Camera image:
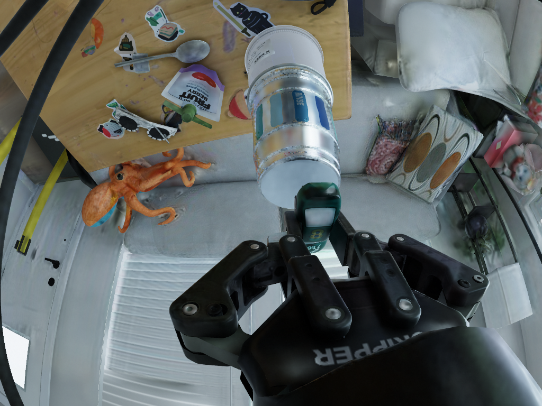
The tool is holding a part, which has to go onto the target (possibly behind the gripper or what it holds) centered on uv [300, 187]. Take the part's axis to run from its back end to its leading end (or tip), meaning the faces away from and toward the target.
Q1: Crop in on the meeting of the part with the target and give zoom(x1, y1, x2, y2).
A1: zoom(250, 70, 440, 260)
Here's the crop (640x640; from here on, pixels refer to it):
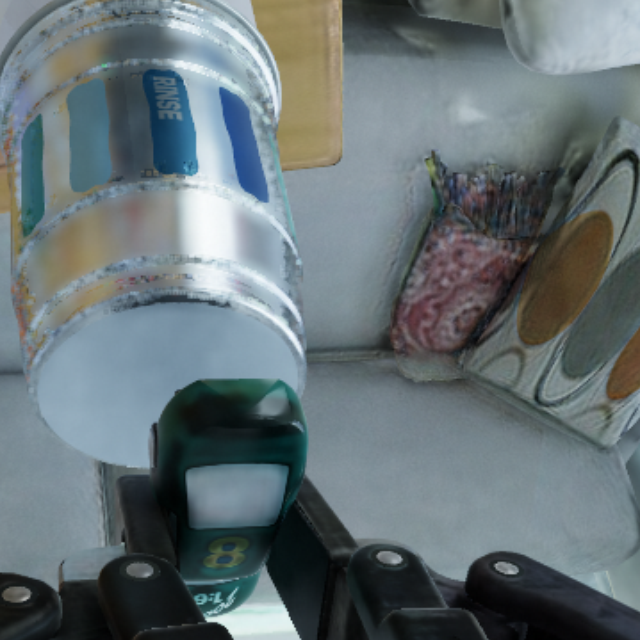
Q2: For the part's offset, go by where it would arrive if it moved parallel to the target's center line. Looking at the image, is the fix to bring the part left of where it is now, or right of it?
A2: The fix is to bring it left.
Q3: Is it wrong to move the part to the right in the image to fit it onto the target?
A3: Yes
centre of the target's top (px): (169, 394)
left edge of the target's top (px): (31, 410)
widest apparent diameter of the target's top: 277 px
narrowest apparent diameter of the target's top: 175 px
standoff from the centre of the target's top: 32.4 mm
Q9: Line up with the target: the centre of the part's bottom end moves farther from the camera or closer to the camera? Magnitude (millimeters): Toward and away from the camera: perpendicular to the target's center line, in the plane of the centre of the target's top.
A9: 8.3 mm farther
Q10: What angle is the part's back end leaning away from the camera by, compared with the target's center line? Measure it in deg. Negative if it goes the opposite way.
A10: -1
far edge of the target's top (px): (179, 470)
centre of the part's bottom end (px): (206, 490)
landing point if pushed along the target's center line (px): (190, 368)
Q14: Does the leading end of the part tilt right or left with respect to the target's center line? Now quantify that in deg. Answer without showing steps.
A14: 2° left
